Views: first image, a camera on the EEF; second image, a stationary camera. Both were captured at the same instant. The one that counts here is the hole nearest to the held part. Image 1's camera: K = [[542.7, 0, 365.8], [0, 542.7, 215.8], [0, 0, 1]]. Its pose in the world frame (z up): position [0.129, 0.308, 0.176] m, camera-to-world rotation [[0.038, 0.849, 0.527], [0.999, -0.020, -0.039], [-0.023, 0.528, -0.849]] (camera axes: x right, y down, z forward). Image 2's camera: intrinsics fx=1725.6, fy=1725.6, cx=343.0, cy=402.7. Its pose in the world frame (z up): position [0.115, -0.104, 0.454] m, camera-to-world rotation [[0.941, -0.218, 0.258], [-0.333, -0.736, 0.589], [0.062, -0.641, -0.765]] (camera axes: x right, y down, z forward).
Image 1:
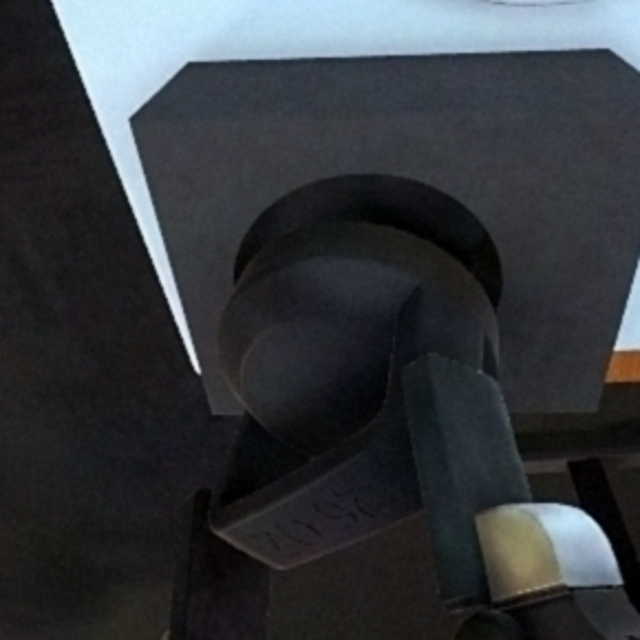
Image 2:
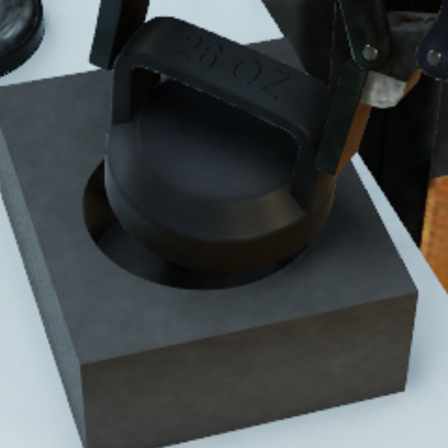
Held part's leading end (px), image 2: (220, 181)
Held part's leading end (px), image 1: (362, 330)
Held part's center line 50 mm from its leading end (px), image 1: (323, 498)
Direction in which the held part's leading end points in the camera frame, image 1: [0.16, -0.54, 0.83]
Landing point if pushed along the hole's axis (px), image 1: (363, 306)
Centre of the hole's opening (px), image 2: (202, 204)
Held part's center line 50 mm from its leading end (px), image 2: (230, 76)
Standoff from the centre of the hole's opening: 10.2 mm
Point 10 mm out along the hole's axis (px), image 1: (366, 314)
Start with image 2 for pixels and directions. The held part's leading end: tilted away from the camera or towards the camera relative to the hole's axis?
Away
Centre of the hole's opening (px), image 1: (367, 291)
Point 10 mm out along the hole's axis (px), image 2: (201, 182)
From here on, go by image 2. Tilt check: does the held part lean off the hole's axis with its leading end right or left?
Left
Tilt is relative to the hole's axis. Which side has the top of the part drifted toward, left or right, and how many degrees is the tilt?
Right, 3.1°
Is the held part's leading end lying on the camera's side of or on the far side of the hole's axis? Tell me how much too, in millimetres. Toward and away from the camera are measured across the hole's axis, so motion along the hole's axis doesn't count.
Far side, 0.3 mm
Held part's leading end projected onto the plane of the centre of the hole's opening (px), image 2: (220, 203)
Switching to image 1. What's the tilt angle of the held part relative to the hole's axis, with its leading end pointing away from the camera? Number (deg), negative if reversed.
-1.4
